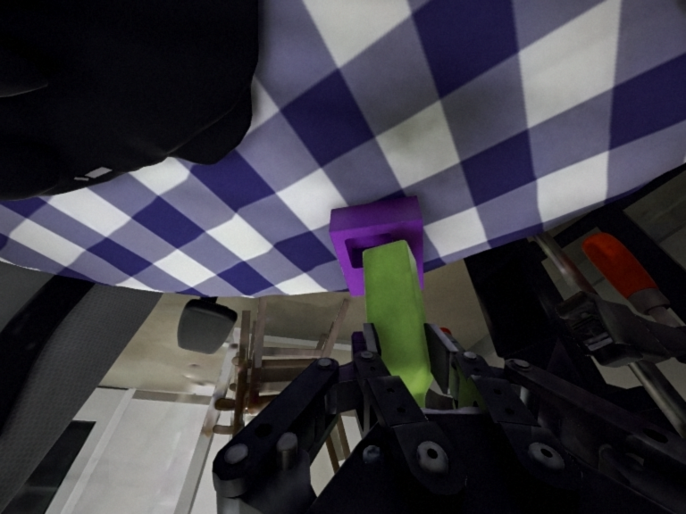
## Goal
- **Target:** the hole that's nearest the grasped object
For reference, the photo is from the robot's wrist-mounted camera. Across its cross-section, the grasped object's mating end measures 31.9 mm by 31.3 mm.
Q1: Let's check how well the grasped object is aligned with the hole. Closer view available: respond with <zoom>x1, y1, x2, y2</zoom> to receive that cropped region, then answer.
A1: <zoom>300, 190, 520, 410</zoom>
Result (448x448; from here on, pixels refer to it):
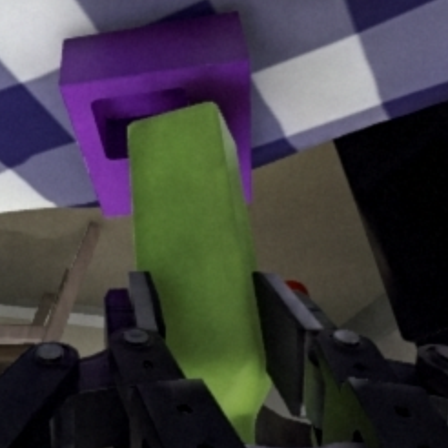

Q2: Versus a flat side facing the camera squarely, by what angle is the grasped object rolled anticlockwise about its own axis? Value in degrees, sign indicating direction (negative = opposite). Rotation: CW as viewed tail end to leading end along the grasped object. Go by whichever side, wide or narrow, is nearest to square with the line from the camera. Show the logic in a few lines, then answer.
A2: Across its leading end, its midline runs from [141, 140] to [224, 119]
Square to the camera, that would run from [139, 135] to [225, 125]
So it's rolled about 14° anticlockwise
=> 14

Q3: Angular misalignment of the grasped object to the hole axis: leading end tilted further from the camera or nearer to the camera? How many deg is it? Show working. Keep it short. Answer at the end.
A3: If it were straight, the grasped object would be seen about 47° from end-on
It's seen about 59° from end-on
Its tail end leans 59 - 47 = 12° further from the camera, so its leading end points nearer to the camera
=> 12° nearer

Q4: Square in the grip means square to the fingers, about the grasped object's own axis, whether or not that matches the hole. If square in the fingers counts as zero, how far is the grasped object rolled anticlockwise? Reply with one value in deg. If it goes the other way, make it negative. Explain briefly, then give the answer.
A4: Across its leading end, its midline runs from [141, 140] to [224, 119]
Square in the fingers, that would run from [138, 131] to [224, 130]
So it's rolled about 26° anticlockwise
=> 26

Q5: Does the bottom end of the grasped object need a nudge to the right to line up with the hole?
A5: no

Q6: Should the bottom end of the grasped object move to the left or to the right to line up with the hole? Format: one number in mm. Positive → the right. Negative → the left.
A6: -13.6

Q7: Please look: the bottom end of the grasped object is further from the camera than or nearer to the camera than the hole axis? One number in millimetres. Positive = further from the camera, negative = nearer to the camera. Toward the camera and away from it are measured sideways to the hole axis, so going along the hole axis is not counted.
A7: -3.2

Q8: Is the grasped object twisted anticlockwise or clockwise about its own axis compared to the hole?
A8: anticlockwise

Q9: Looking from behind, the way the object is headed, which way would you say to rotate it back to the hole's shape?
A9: Clockwise.

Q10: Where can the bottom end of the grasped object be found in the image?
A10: [181, 130]

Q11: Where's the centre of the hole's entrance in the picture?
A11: [143, 126]

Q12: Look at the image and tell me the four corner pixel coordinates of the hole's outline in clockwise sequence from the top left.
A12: [88, 100], [186, 86], [194, 150], [106, 160]

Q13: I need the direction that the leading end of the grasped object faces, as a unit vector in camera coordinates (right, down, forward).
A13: [-0.02, -0.85, 0.52]

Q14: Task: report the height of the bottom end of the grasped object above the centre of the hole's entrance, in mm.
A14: 6.7

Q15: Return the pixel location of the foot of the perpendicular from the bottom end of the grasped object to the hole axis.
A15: [144, 139]

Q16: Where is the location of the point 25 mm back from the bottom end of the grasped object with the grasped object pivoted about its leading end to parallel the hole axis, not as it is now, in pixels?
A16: [188, 186]

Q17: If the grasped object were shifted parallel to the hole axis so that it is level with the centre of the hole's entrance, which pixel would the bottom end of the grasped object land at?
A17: [180, 117]
